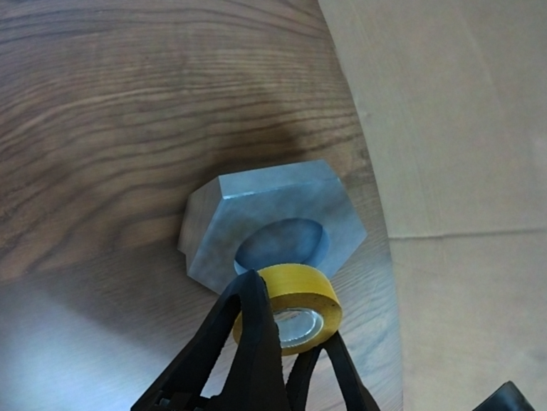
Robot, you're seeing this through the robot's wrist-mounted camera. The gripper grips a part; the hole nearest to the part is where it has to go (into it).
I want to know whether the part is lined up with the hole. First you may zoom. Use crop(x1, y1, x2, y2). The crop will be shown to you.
crop(130, 140, 380, 390)
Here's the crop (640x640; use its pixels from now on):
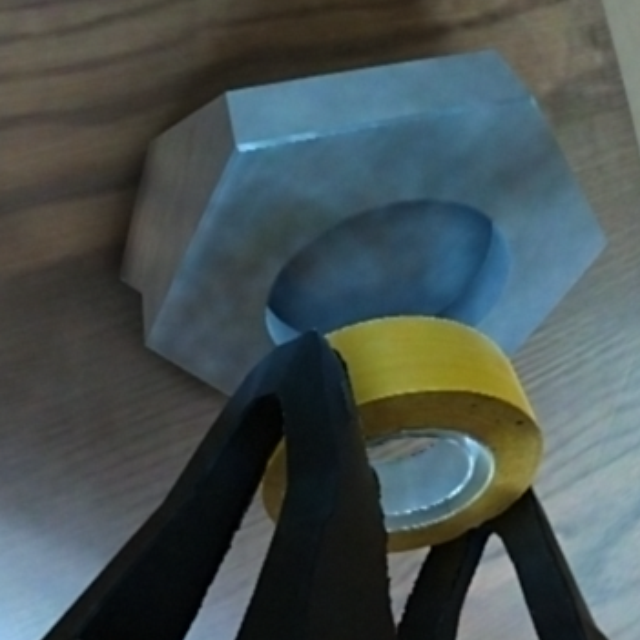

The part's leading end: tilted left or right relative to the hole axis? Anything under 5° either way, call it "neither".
neither

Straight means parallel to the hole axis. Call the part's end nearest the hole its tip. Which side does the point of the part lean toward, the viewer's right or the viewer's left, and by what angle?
The viewer's right, 3°

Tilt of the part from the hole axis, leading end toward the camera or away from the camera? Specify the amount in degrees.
away, 10°

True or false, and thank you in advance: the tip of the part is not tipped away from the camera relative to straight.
False

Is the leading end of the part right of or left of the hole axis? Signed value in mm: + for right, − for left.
-9.6

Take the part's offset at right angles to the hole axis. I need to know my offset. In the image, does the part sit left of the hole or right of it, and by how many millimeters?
Left of it, 9.6 mm

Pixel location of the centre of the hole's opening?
[392, 297]

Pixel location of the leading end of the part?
[387, 412]

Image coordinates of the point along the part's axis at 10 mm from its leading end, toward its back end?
[397, 449]

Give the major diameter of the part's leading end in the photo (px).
261 px

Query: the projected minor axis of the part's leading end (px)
166 px

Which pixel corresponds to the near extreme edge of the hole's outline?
[364, 210]

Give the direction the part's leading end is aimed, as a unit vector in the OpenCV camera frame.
[-0.16, -0.49, 0.86]

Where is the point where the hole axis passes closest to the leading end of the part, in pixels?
[432, 400]

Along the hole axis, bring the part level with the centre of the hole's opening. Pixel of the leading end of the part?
[352, 307]
